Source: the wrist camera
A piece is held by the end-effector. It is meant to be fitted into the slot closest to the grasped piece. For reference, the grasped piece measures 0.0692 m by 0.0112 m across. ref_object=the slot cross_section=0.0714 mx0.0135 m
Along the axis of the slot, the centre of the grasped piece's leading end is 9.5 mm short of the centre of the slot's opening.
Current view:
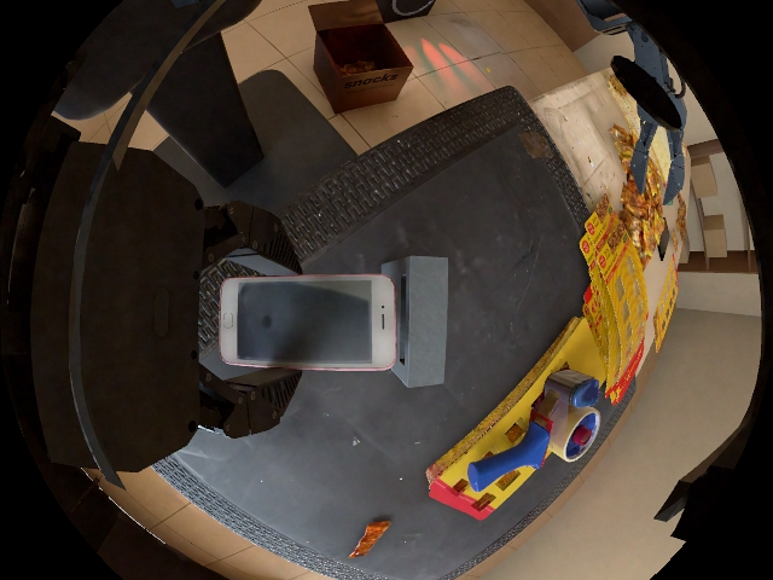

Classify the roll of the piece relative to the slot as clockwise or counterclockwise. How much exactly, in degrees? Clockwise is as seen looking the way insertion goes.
counterclockwise, 10°
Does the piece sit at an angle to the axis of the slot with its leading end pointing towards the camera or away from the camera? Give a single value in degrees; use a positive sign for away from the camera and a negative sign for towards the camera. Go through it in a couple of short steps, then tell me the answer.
If it were straight, the piece would be seen about 73° from end-on
It's seen about 85° from end-on
Its rear end leans 85 - 73 = 12° away from the camera, so its leading end points towards the camera
Answer: -12
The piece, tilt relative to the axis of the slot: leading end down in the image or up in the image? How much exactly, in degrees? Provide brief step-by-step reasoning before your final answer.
Leading end at (396, 321)
50 mm back along its center line: (328, 322)
If it were straight, that would be at (327, 322)
The difference has a component of 0.6 px up in the image
At about 1.41 px/mm, that's 0.6 / 1.41 = 0.4 mm
Its rear end leans asin(0.4 / 50) = 0° that way
Answer: 0°
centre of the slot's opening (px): (402, 320)
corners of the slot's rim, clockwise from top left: (401, 275), (406, 274), (404, 366), (399, 361)
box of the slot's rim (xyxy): [399, 274, 406, 366]
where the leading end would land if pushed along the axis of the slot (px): (409, 321)
